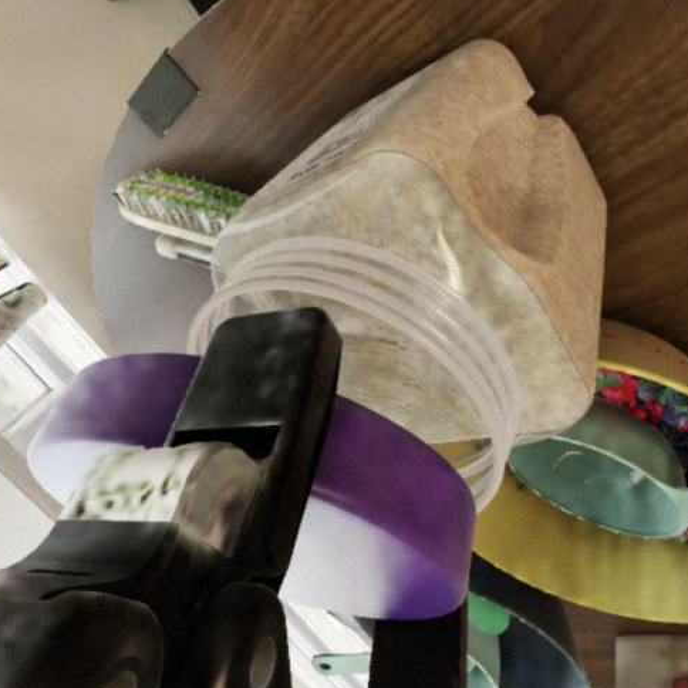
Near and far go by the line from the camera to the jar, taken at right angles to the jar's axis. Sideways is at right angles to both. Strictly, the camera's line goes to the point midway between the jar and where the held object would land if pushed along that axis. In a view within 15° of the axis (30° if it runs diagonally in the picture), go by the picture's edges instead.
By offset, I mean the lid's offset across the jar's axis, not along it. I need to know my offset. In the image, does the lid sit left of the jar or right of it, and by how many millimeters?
Left of it, 7.4 mm

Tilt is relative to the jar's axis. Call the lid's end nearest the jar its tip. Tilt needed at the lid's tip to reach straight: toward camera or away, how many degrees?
Away, 7°

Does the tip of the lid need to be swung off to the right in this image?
Yes.

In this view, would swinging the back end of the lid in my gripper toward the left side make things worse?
No

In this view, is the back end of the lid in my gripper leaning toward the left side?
No
